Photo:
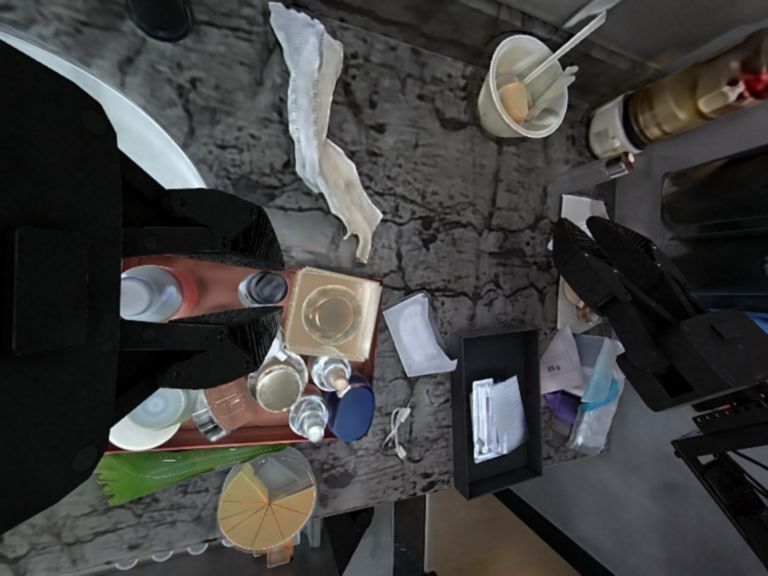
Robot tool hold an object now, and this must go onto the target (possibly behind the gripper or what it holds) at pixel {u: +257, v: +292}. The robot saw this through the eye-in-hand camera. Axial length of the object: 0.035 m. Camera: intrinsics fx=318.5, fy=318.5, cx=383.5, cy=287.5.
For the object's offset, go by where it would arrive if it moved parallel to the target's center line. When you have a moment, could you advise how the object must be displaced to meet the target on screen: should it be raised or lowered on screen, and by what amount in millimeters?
Lowered, 4 mm
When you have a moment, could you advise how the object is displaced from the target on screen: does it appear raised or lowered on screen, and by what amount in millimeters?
Raised, 4 mm
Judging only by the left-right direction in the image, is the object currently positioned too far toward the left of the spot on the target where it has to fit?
No
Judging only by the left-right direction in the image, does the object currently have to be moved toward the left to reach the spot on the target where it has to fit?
Yes
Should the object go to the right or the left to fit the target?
It should go to the left.
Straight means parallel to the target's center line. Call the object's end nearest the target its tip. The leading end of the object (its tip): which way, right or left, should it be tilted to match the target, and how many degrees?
Right, 9°
